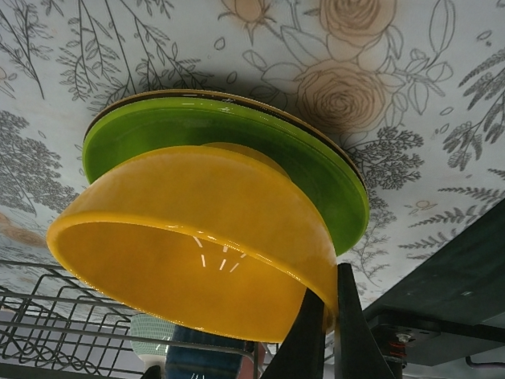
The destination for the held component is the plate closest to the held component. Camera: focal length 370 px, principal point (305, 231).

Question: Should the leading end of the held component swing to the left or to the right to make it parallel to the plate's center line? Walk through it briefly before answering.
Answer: Leading end at (241, 181)
50 mm back along its center line: (206, 276)
If it were straight, that would be at (216, 279)
The difference has a component of 10.8 px to the left
At about 2.51 px/mm, that's 10.8 / 2.51 = 4.3 mm
Its tail end leans asin(4.3 / 50) = 5° that way, so its leading end points to the right
=> left
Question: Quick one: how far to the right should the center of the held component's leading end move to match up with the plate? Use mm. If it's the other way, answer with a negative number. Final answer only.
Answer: -2.1
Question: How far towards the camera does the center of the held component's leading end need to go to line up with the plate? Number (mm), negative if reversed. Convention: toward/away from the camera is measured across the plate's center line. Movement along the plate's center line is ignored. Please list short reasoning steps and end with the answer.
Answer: Leading end at (241, 181), plate at (229, 210)
Gap along the axis ≈ 2.2 mm
Pushed straight in, it lands at (241, 177)
Its miss has a component of 34.7 px nearer to the camera
Scale that way ≈ 1.04 px/mm
Offset = 34.7 / 1.04 = 33.4 mm
=> -33.4
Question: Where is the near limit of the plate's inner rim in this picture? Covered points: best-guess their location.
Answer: (250, 121)
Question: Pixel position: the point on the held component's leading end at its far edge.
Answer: (233, 208)
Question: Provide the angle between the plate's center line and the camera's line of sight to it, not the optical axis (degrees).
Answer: 60
